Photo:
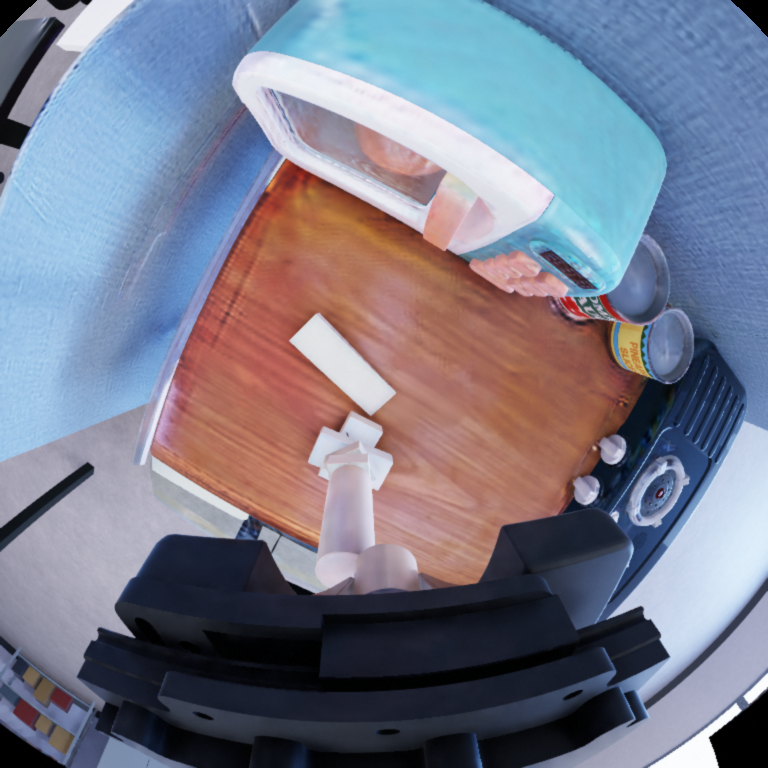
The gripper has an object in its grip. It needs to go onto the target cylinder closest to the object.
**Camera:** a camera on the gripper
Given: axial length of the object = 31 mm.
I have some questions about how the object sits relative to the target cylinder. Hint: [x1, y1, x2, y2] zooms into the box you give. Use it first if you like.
[240, 450, 500, 710]
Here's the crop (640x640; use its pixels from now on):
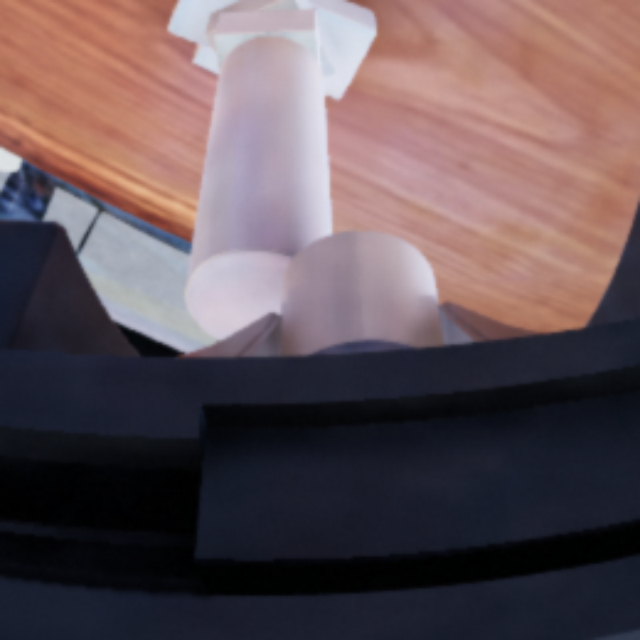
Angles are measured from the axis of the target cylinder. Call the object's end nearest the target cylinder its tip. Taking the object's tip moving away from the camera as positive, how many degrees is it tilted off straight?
4°
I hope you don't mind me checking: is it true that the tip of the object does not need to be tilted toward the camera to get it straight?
No
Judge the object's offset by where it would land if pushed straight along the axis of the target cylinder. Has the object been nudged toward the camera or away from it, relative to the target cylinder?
Toward it
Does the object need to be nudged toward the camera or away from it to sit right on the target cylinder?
Away from it
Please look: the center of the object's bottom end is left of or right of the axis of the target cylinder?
right
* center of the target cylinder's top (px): (260, 304)
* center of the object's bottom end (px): (358, 287)
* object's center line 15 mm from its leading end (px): (361, 338)
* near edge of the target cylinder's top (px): (258, 249)
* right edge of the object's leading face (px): (433, 286)
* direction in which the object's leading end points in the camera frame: [-0.03, -0.18, 0.98]
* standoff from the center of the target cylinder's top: 0.19 cm
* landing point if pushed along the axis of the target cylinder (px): (357, 280)
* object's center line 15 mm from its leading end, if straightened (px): (361, 341)
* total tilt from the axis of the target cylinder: 4°
